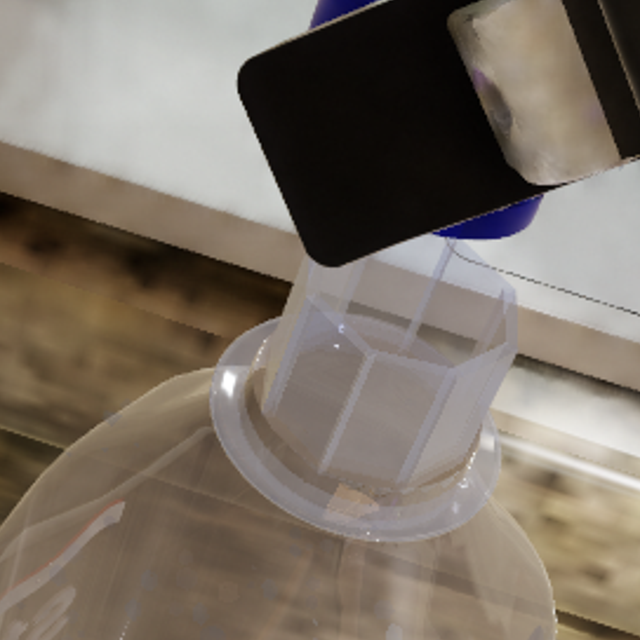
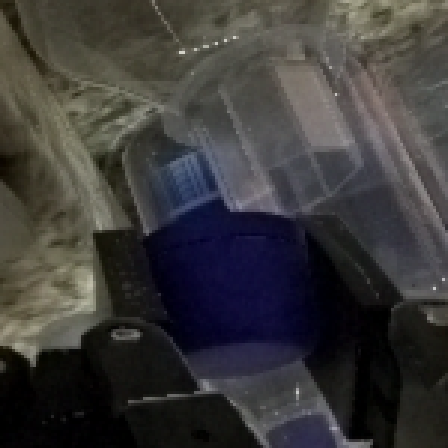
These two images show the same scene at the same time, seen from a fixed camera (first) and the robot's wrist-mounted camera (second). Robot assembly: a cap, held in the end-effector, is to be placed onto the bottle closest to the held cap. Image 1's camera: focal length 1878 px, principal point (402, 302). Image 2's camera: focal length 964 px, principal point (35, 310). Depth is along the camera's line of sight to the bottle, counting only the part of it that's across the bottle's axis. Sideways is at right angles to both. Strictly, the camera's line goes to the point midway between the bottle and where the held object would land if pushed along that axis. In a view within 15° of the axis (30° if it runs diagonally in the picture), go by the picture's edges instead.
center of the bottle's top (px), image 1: (414, 293)
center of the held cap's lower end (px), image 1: (405, 168)
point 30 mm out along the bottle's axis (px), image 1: (516, 59)
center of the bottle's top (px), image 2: (295, 185)
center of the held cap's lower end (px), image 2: (216, 246)
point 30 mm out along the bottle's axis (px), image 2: (368, 349)
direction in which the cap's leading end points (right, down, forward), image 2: [-0.06, -0.95, 0.32]
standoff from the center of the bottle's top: 3.2 mm
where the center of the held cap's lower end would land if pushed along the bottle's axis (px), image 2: (210, 230)
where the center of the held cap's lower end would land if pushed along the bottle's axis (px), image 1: (396, 191)
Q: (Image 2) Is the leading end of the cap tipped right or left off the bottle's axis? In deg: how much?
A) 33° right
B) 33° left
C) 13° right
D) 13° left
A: C
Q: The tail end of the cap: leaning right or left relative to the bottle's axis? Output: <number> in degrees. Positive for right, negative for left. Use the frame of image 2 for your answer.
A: -13
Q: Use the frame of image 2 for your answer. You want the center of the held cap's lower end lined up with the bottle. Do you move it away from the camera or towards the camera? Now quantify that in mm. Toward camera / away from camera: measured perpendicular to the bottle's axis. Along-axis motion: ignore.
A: 3.5 mm towards
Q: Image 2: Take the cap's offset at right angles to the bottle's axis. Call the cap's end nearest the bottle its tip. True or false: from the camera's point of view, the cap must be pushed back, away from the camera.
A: False
